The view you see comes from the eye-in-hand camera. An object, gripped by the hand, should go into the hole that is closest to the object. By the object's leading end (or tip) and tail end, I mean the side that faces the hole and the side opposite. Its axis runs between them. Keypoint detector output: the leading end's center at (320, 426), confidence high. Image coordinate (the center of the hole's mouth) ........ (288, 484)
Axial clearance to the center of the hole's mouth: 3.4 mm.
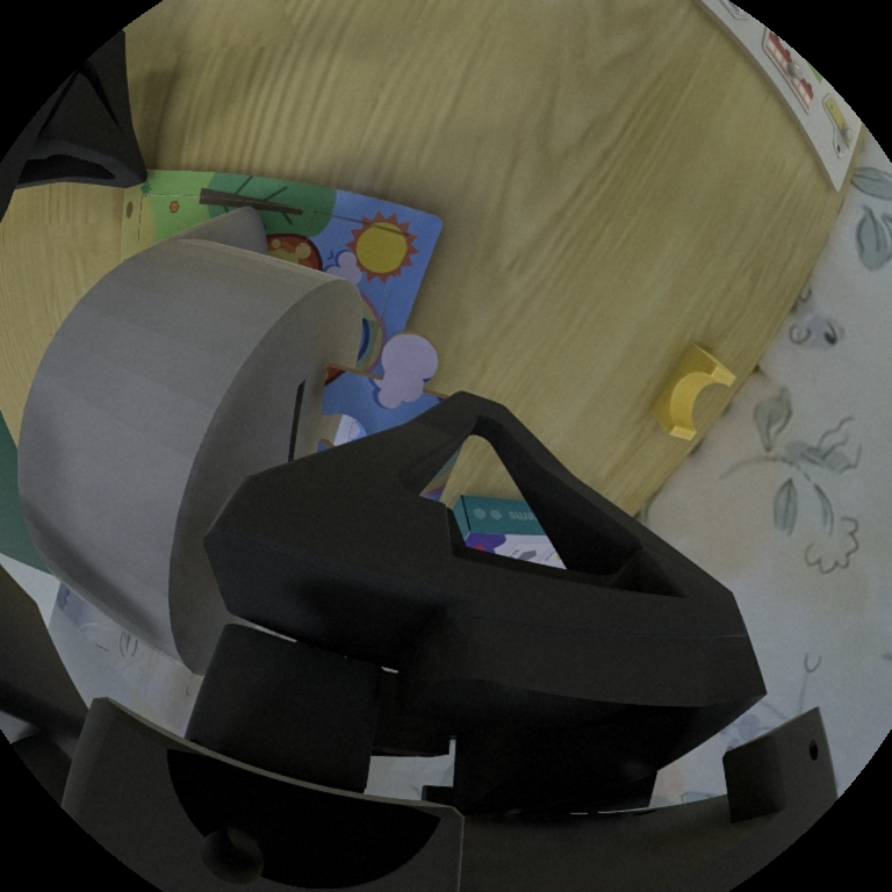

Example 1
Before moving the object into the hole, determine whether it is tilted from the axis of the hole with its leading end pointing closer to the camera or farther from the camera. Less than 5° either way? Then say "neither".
neither

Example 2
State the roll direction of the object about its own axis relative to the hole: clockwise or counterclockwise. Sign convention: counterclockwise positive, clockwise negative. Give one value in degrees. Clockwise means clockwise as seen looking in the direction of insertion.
0

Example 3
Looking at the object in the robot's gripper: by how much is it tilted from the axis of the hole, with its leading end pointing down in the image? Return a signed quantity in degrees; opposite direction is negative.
5

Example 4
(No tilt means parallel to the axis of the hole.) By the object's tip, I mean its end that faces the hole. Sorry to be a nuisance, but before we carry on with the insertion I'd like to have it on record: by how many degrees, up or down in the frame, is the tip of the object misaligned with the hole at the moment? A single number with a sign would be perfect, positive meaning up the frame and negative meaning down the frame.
-5°

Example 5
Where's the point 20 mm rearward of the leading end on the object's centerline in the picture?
(383, 443)

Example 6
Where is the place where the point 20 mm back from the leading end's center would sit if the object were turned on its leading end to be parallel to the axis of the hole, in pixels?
(381, 450)

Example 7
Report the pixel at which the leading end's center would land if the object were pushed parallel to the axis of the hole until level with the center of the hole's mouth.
(310, 422)
